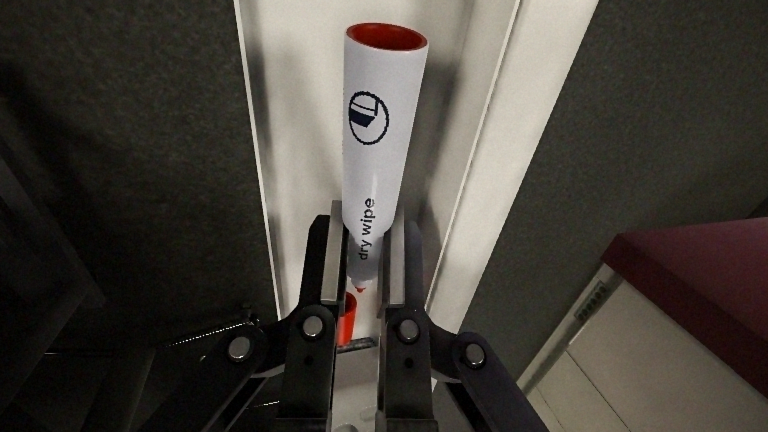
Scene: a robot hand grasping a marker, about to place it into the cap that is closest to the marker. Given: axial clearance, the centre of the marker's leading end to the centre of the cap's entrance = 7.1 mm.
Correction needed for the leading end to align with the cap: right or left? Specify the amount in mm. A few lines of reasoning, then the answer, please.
Leading end at [359, 292], cap at [341, 302]
Gap along the axis ≈ 7.1 mm
Pushed straight in, it lands at [359, 301]
Its miss has a component of 17.8 px right
Scale that way ≈ 1.97 px/mm
Offset = 17.8 / 1.97 = 9.0 mm
=> Left, 9.0 mm
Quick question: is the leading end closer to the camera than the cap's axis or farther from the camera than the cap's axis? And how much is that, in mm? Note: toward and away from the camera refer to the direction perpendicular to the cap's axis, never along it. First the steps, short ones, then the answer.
Leading end at [359, 292], cap at [341, 302]
Gap along the axis ≈ 7.1 mm
Pushed straight in, it lands at [359, 301]
Its miss has a component of 1.5 px farther from the camera
Scale that way ≈ 1.59 px/mm
Offset = 1.5 / 1.59 = 0.9 mm
=> Farther, 0.9 mm
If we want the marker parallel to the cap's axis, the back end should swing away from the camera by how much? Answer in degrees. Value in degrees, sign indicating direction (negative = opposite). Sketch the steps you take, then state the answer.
Leading end at [359, 292]
50 mm back along its center line: [366, 227]
If it were straight, that would be at [366, 209]
The difference has a component of 15.9 px closer to the camera
At about 1.49 px/mm, that's 15.9 / 1.49 = 10.7 mm
Its back end leans asin(10.7 / 50) = 12° that way, so its leading end points farther from the camera
=> 12
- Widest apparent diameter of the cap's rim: 23 px
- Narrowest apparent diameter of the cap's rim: 18 px
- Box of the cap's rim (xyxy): [329, 293, 352, 311]
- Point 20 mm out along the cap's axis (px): [341, 274]
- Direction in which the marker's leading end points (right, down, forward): [-0.11, 0.67, 0.73]
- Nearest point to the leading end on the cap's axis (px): [341, 293]
